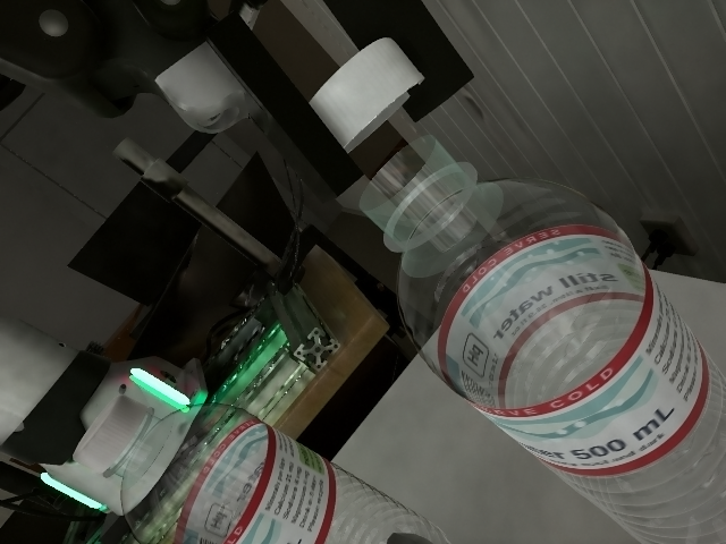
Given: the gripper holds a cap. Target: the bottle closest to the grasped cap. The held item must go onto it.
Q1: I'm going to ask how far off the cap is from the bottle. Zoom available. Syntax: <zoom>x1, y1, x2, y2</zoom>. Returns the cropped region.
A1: <zoom>240, 10, 560, 330</zoom>
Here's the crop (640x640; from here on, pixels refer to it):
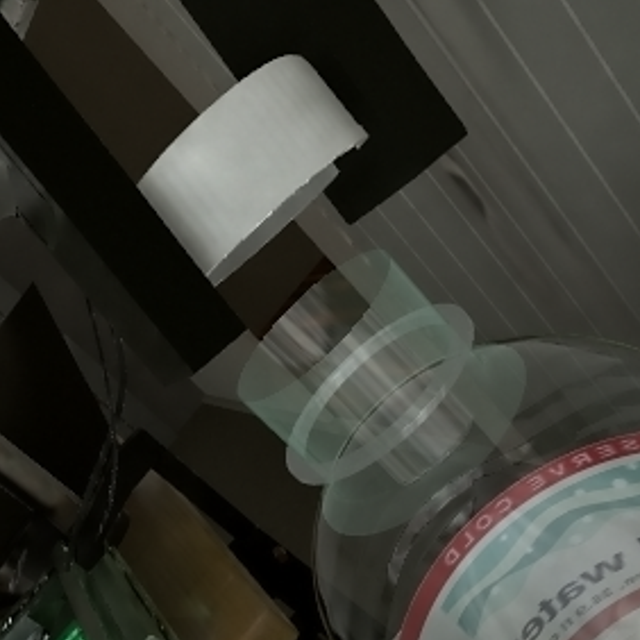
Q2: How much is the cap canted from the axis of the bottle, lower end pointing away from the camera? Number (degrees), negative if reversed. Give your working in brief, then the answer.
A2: If it were straight, the cap would be seen about 79° from end-on
It's seen about 94° from end-on
Its rear end leans 94 - 79 = 15° away from the camera, so its lower end points toward the camera
Answer: -15
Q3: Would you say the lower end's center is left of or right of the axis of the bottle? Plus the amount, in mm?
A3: right, 4.3 mm
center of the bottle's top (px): (369, 388)
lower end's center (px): (271, 227)
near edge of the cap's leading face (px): (268, 214)
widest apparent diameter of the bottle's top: 236 px
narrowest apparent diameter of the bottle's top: 89 px
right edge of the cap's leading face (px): (368, 138)
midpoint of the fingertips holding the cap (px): (303, 276)
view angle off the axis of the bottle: 67°
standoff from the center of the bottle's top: 22.3 mm
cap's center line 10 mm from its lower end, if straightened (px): (208, 157)
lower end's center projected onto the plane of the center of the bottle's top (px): (395, 362)
